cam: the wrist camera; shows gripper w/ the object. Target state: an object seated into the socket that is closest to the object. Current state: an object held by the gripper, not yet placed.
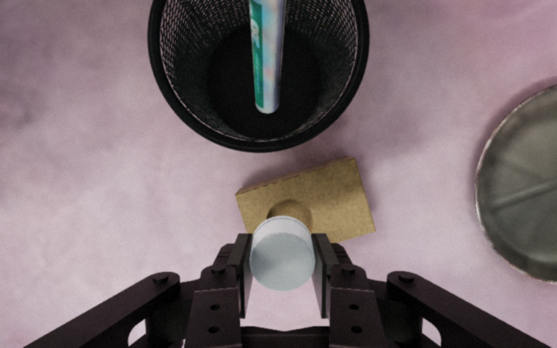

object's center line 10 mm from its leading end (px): [282, 253]
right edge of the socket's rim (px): [313, 222]
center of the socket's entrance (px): [289, 222]

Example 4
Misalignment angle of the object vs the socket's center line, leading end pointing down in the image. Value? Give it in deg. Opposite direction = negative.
-7.9

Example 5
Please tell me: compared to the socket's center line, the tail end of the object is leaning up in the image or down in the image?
down
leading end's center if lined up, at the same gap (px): [292, 246]
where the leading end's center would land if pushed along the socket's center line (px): [281, 219]
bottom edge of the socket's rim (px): [289, 245]

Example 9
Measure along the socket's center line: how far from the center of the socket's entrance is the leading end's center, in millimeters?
Unclear when looking along the axis: about 43 to 65 mm. A side view would help.

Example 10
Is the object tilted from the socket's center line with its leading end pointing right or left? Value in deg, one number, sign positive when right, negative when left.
0.0

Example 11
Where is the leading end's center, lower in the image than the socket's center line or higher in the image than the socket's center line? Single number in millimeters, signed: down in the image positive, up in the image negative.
-1.5

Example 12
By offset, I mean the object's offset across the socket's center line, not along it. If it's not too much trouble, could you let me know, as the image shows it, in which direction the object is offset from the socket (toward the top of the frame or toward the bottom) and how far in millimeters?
Toward the top of the frame, 1.5 mm
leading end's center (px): [282, 243]
